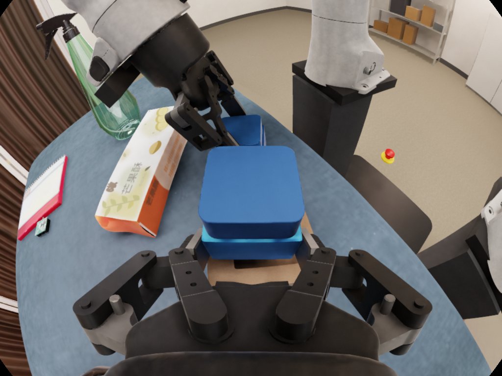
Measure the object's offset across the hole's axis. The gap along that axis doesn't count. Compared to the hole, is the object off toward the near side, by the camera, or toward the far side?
Toward the near side, 4.5 mm.
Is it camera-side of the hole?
Yes.
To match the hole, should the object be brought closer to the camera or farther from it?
Farther
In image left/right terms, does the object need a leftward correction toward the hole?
No
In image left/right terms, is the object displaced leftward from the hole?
Yes
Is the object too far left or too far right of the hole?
left
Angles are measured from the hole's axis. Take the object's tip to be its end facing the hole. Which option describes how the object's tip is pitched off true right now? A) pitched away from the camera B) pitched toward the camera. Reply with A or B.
A
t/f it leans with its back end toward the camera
true
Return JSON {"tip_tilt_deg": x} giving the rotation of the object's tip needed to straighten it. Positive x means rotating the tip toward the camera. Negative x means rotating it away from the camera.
{"tip_tilt_deg": 11.4}
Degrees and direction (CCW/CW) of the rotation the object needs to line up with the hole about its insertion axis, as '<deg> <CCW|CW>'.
7.6 CCW
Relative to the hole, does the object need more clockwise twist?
No.
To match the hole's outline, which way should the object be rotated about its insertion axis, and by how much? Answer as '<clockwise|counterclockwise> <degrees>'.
counterclockwise 7.6
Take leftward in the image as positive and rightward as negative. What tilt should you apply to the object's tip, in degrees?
6.1°
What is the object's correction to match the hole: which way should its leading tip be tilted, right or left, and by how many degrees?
Left, 6.1 degrees
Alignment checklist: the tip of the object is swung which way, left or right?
right
